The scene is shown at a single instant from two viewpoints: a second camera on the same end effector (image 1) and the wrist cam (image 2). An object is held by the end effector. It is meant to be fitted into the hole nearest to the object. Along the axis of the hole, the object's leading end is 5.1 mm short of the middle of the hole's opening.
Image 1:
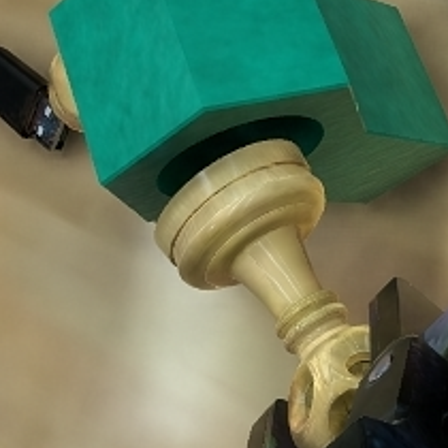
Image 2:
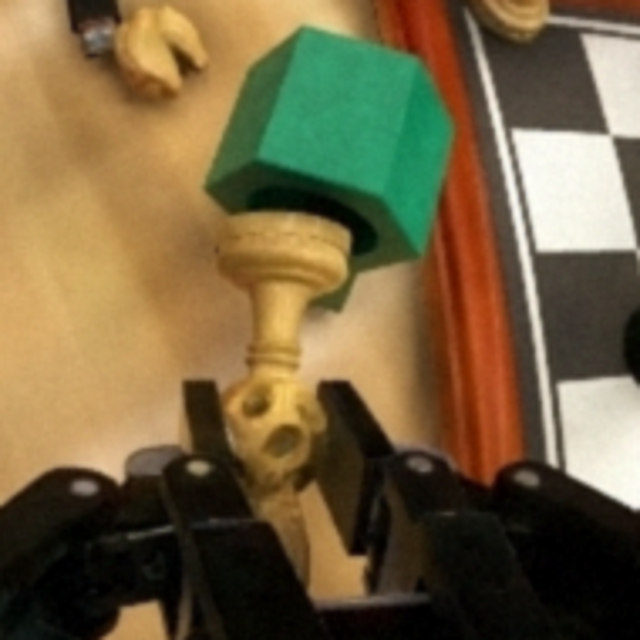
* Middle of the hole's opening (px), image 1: (240, 159)
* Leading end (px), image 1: (229, 198)
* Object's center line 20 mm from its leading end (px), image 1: (289, 286)
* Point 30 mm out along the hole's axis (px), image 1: (297, 316)
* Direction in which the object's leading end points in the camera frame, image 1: [-0.50, -0.72, 0.48]
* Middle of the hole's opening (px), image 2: (311, 223)
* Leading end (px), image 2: (282, 236)
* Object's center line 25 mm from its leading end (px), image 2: (275, 346)
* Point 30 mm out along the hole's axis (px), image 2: (269, 346)
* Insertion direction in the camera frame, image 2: [0.36, -0.91, 0.20]
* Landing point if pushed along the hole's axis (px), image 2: (289, 216)
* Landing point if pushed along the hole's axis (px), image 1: (220, 173)
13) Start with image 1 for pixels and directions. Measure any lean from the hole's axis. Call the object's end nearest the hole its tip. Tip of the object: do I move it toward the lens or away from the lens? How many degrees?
Toward the lens, 6.4°
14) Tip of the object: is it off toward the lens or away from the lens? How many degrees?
Away from the lens, 6.4°
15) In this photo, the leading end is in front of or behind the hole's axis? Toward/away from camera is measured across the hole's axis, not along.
Behind
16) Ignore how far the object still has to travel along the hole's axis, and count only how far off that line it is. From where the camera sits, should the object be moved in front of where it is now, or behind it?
in front
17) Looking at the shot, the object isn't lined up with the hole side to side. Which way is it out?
Left
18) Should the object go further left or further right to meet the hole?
right
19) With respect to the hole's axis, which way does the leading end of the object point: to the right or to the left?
Left
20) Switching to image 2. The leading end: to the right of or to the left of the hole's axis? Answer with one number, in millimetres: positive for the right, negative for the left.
-5
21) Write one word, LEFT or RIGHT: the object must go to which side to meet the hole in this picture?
RIGHT
